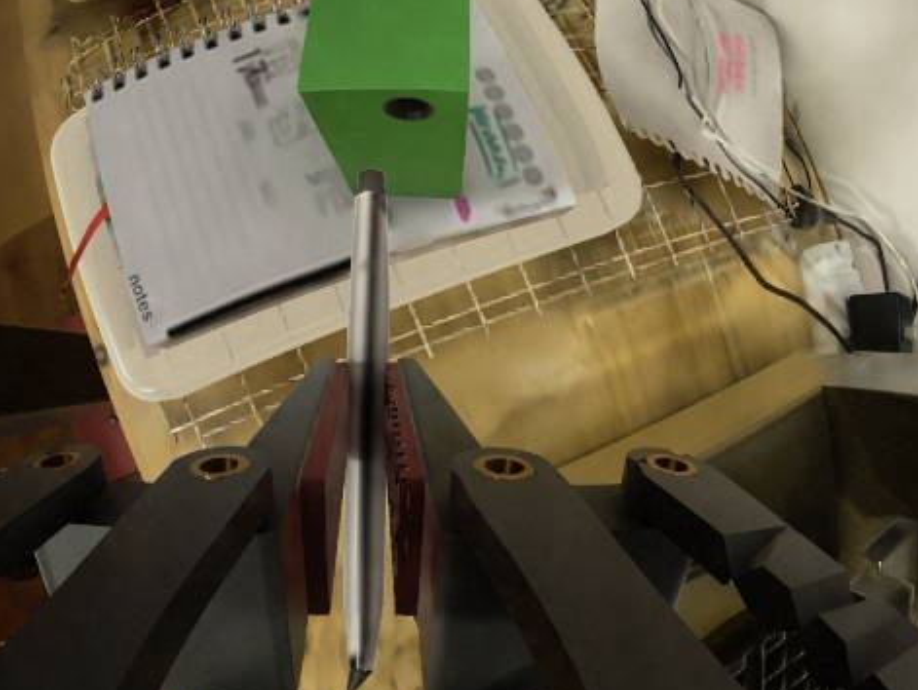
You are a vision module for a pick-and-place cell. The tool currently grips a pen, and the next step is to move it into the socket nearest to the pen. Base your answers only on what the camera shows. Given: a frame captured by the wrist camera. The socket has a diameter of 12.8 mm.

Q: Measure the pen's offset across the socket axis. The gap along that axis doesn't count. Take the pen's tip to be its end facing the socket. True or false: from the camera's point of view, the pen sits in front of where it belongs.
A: True
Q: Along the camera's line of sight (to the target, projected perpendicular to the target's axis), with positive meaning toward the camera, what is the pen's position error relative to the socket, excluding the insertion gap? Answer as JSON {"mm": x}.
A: {"mm": 4.3}
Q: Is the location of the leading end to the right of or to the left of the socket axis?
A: left
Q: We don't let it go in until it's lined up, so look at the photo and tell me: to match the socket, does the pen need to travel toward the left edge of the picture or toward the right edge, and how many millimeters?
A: Toward the right edge, 8.8 mm
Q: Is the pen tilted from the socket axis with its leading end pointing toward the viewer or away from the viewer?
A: away
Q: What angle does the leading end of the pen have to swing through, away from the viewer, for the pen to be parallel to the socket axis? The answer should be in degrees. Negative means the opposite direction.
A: -4
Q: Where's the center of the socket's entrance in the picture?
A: (408, 109)
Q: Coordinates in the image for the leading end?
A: (371, 173)
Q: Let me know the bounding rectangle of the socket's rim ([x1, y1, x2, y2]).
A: [386, 98, 430, 119]
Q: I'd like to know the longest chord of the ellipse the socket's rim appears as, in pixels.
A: 45 px
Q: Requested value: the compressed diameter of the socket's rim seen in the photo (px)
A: 21 px
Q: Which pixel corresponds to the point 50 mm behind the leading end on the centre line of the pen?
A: (368, 354)
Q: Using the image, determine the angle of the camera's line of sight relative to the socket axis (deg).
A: 60°
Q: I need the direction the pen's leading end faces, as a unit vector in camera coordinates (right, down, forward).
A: [0.02, -1.00, -0.06]
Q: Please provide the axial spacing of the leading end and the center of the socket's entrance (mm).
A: 24.1 mm
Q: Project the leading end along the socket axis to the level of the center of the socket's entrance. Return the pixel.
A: (378, 99)
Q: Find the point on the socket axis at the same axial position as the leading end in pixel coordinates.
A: (403, 181)
